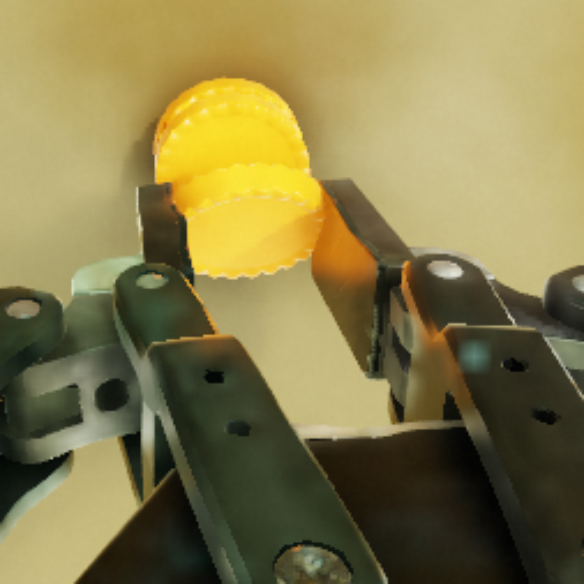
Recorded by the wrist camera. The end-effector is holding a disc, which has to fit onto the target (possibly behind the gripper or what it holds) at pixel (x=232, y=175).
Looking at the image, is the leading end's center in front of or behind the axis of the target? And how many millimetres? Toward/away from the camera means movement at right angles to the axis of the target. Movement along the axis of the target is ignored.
3.2 mm behind
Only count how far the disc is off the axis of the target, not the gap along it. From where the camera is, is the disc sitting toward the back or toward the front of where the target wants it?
back
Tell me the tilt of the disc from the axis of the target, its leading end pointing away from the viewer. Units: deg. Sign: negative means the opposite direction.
-29.2
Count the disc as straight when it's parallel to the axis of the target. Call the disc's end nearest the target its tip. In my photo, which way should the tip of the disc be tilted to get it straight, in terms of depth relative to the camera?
Away from the camera
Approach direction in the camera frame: [0.03, -0.40, 0.92]
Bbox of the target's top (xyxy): [155, 103, 310, 243]
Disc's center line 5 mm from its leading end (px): [246, 231]
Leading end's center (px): [242, 209]
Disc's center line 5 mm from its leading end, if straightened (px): [245, 221]
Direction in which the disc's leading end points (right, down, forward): [-0.04, -0.79, 0.61]
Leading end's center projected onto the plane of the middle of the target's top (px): [237, 189]
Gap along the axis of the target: 9.5 mm
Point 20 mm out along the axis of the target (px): [243, 221]
